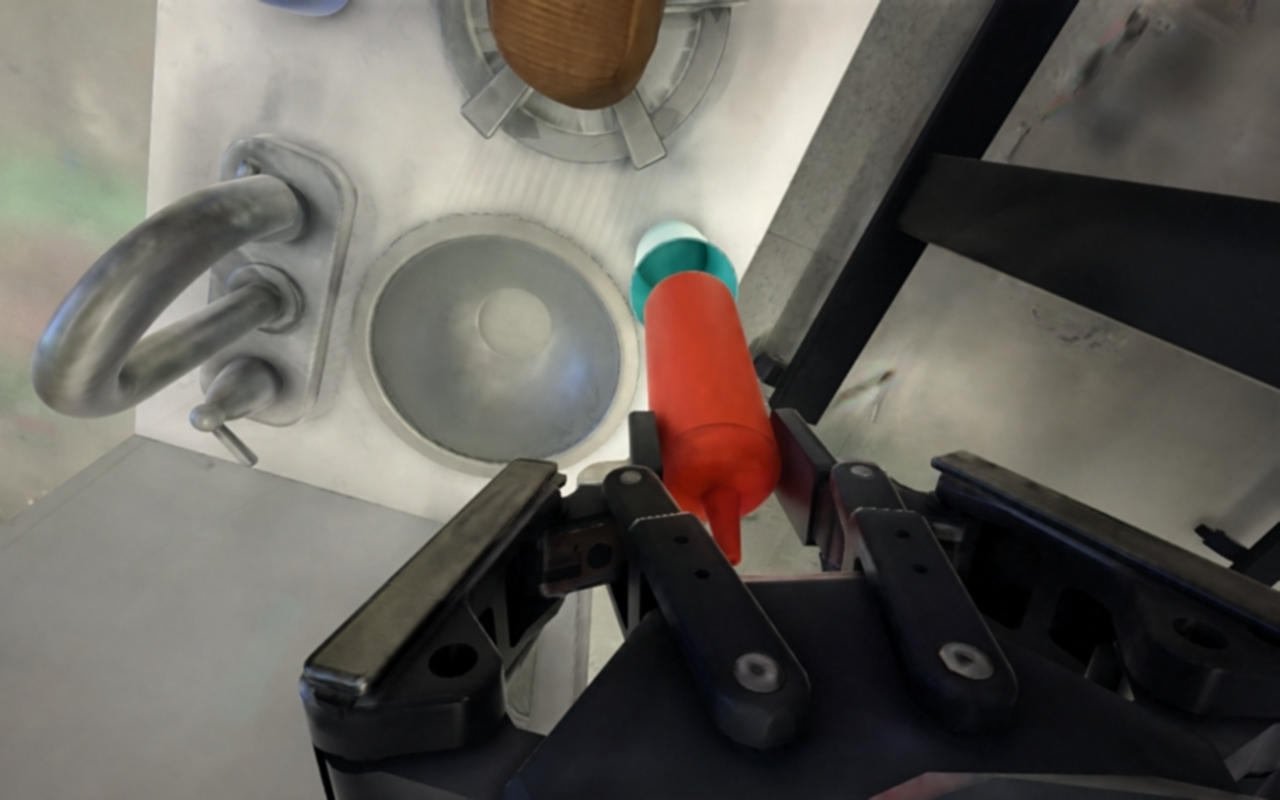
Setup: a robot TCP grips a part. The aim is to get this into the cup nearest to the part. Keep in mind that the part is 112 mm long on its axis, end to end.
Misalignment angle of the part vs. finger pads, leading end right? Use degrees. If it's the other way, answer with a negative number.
1
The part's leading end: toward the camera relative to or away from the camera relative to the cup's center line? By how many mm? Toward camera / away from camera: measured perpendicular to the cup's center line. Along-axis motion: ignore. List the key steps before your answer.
Leading end at [689, 310], cup at [684, 292]
Gap along the axis ≈ 42.2 mm
Pushed straight in, it lands at [678, 280]
Its miss has a component of 13.6 px toward the camera
Scale that way ≈ 2.19 px/mm
Offset = 13.6 / 2.19 = 6.2 mm
=> 6.2 mm toward
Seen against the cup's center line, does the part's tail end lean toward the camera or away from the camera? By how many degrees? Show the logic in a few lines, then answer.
Leading end at [689, 310]
50 mm back along its center line: [703, 393]
If it were straight, that would be at [706, 363]
The difference has a component of 29.7 px away from the camera
At about 2.92 px/mm, that's 29.7 / 2.92 = 10.2 mm
Its tail end leans asin(10.2 / 50) = 12° that way, so its leading end points toward the camera
=> 12° away
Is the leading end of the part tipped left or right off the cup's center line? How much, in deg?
5° right
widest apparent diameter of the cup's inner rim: 106 px
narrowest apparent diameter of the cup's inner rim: 100 px
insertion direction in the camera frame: [-0.03, -0.45, 0.89]
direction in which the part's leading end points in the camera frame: [-0.02, -0.63, 0.77]
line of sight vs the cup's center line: 18°
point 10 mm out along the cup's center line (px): [686, 299]
